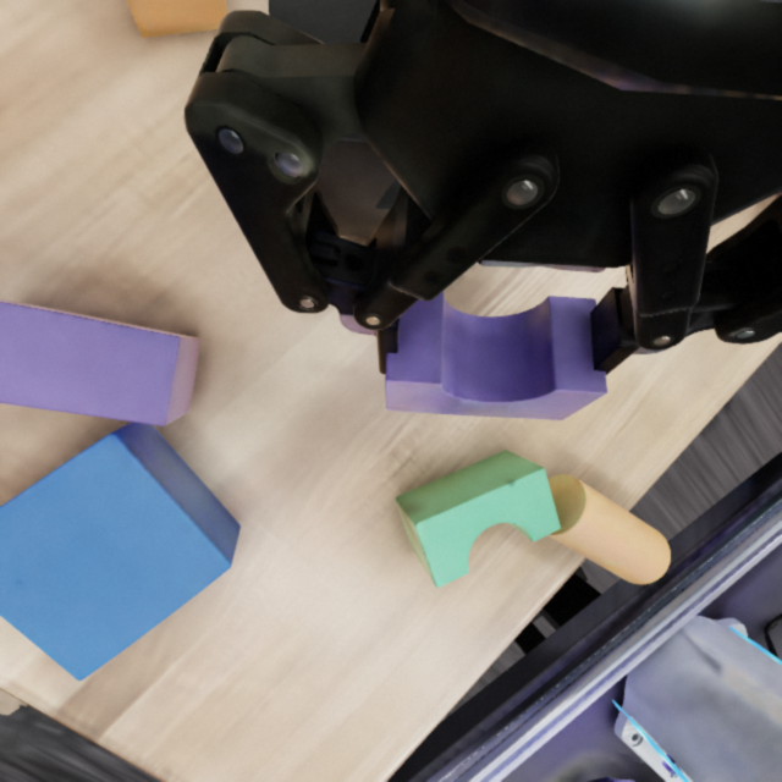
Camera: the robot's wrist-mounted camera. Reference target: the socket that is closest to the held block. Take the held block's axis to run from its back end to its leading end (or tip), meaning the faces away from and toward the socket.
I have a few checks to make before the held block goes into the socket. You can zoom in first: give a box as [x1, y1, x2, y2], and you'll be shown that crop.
[300, 70, 760, 530]
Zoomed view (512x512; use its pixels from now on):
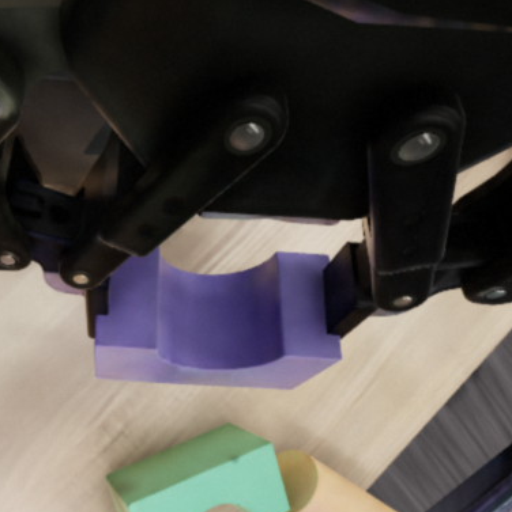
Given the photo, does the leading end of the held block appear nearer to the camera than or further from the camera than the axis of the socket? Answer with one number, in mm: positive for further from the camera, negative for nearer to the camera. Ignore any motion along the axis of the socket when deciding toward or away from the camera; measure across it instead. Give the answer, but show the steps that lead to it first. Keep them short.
Leading end at (201, 275), socket at (202, 141)
Gap along the axis ≈ 46.2 mm
Pushed straight in, it lands at (201, 144)
Its miss has a component of 3.4 px further from the camera
Scale that way ≈ 0.93 px/mm
Offset = 3.4 / 0.93 = 3.7 mm
Final answer: 3.7
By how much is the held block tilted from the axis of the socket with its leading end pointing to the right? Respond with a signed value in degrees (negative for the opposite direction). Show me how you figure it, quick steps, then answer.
Leading end at (201, 275)
30 mm back along its center line: (202, 351)
If it were straight, that would be at (202, 355)
The difference has a component of 0.2 px to the right
At about 2.82 px/mm, that's 0.2 / 2.82 = 0.1 mm
Its back end leans asin(0.1 / 30) = 0° that way
Final answer: 0
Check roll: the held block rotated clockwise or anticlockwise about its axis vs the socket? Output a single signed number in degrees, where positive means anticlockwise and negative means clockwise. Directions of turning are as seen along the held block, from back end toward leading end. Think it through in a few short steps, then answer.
Across its leading end, its midline runs from (99, 269) to (305, 281)
Matched to the socket, that would run from (103, 256) to (290, 293)
So it's rolled about 15° anticlockwise
Final answer: 15
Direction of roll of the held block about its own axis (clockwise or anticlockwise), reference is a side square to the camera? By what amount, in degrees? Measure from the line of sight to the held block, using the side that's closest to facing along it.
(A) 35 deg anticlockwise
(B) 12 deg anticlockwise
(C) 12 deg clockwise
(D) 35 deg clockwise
C
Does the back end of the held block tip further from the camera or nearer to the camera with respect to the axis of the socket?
nearer
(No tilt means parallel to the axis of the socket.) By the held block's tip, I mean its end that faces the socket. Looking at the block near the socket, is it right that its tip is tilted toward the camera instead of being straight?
No
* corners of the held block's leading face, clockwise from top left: (99, 240), (331, 252), (284, 303), (100, 293)
